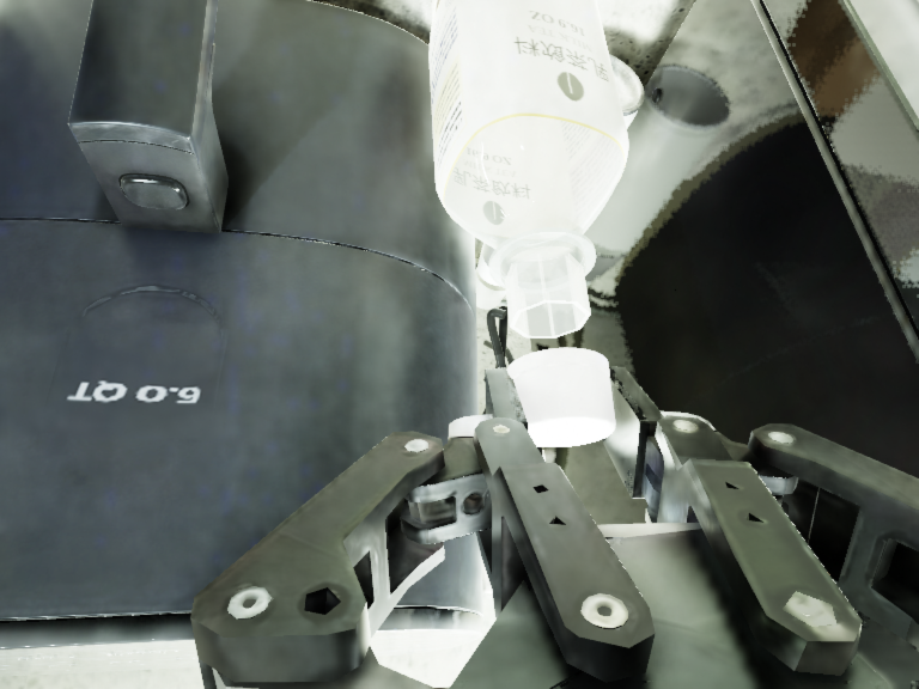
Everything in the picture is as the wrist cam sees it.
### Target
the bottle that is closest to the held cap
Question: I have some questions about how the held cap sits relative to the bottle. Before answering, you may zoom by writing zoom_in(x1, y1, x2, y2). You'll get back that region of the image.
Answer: zoom_in(450, 230, 680, 460)
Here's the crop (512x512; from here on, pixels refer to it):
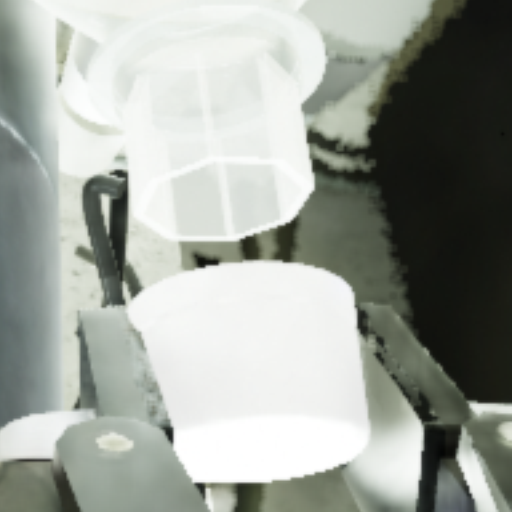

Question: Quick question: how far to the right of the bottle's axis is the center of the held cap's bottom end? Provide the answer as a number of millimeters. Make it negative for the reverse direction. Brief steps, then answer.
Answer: Leading end at (238, 308), bottle at (222, 201)
Gap along the axis ≈ 13.8 mm
Pushed straight on, it lands at (225, 215)
Its miss has a component of 1.1 px to the right
Scale that way ≈ 7.58 px/mm
Offset = 1.1 / 7.58 = 0.1 mm
Answer: 0.1

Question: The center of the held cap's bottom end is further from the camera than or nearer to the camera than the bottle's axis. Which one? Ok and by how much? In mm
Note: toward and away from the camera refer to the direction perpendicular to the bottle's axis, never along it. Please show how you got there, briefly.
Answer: Leading end at (238, 308), bottle at (222, 201)
Gap along the axis ≈ 13.8 mm
Pushed straight on, it lands at (225, 215)
Its miss has a component of 14.3 px further from the camera
Scale that way ≈ 3.53 px/mm
Offset = 14.3 / 3.53 = 4.1 mm
Answer: 4.1 mm further

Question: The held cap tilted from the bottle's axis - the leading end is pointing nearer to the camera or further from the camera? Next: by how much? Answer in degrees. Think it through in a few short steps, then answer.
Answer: If it were straight, the held cap would be seen about 66° from end-on
It's seen about 67° from end-on
Its tail end leans 67 - 66 = 1° further from the camera, so its leading end points nearer to the camera
Answer: 1° nearer

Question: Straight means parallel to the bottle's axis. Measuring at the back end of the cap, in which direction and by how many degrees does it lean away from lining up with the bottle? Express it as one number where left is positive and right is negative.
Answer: +2°

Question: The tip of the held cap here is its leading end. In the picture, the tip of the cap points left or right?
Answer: right

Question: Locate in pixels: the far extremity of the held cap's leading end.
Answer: (243, 347)

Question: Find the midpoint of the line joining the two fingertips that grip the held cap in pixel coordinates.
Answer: (229, 374)

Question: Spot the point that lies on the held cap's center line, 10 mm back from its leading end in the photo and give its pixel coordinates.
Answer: (245, 380)

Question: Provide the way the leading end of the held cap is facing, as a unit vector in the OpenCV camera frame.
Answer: [-0.02, -0.90, 0.43]

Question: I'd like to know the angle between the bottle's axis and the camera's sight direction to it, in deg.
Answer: 61

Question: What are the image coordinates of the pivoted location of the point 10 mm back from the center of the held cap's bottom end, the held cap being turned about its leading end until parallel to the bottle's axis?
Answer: (247, 379)
